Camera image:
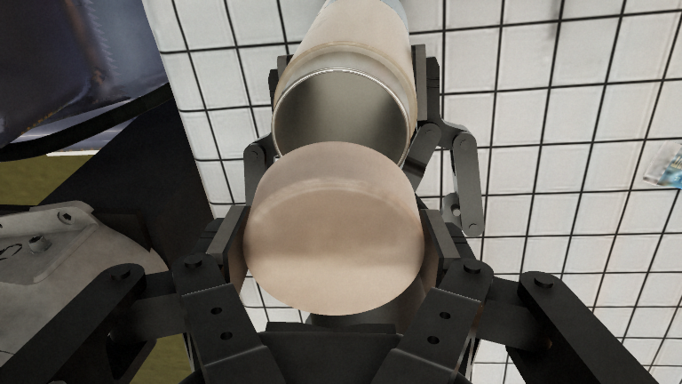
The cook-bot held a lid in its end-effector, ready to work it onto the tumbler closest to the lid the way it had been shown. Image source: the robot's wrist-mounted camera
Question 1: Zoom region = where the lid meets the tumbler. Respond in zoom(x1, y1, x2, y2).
zoom(100, 4, 480, 384)
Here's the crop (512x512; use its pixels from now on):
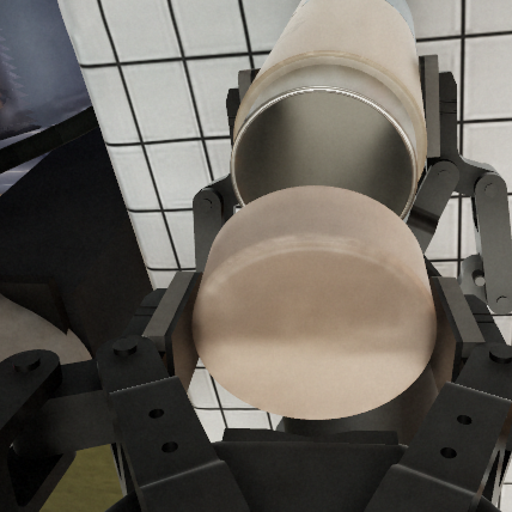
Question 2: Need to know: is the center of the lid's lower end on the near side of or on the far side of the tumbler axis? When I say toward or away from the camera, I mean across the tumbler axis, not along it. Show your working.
Leading end at (316, 280), tumbler at (322, 178)
Gap along the axis ≈ 18.9 mm
Pushed straight on, it lands at (322, 245)
Its miss has a component of 65.3 px to the far side
Scale that way ≈ 2.79 px/mm
Offset = 65.3 / 2.79 = 23.4 mm
Answer: Far side
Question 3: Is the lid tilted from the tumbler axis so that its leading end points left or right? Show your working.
Leading end at (316, 280)
20 mm back along its center line: (314, 326)
If it were straight, that would be at (308, 325)
The difference has a component of 6.6 px right
At about 3.76 px/mm, that's 6.6 / 3.76 = 1.8 mm
Its back end leans asin(1.8 / 20) = 5° that way, so its leading end points left
Answer: Left
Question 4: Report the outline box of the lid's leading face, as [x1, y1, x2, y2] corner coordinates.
[207, 184, 424, 358]
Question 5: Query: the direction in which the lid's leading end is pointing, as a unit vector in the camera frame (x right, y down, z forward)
[0.01, -0.57, 0.82]
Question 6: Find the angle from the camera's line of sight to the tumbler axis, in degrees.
27
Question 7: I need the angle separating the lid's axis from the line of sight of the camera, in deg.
37
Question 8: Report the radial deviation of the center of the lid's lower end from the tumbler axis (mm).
23.7
